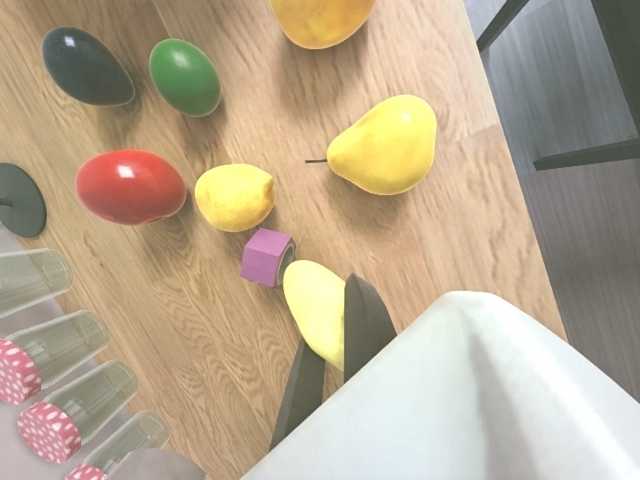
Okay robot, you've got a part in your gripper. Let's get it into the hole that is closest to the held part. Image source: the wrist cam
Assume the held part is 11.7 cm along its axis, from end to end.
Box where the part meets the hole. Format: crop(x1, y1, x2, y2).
crop(250, 240, 380, 370)
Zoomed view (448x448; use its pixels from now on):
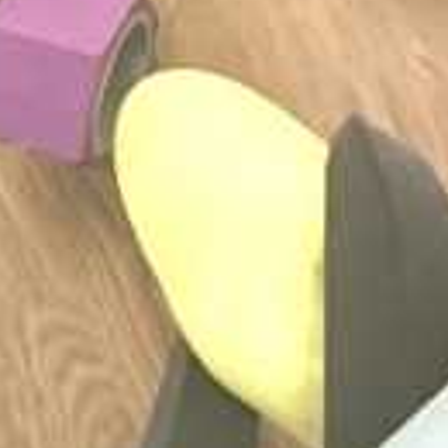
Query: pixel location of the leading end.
[140, 87]
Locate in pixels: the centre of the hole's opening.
[124, 82]
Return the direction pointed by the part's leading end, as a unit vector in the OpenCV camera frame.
[-0.65, -0.65, 0.39]
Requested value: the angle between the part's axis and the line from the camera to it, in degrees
67 degrees
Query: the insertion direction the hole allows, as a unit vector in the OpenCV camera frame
[-0.96, -0.25, 0.14]
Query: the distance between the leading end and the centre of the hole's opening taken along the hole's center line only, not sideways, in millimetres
6.0 mm
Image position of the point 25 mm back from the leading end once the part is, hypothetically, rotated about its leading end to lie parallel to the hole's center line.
[224, 112]
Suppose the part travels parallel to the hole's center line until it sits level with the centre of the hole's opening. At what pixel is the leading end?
[120, 82]
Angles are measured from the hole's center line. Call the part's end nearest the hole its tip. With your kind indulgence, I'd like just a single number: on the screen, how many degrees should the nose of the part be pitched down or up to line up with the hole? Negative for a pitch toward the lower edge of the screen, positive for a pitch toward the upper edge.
-30°
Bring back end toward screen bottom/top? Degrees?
Toward screen top, 30°
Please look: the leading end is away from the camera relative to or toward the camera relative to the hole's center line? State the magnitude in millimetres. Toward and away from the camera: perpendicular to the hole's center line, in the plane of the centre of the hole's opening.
Can't tell exactly from this view: somewhere between 11.0 mm toward and 5.0 mm away. I'd look again from closer, or from another side.
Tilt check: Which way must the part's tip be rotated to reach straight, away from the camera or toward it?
The tip must be rotated 13° toward the camera.
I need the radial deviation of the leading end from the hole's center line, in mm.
4.0 mm
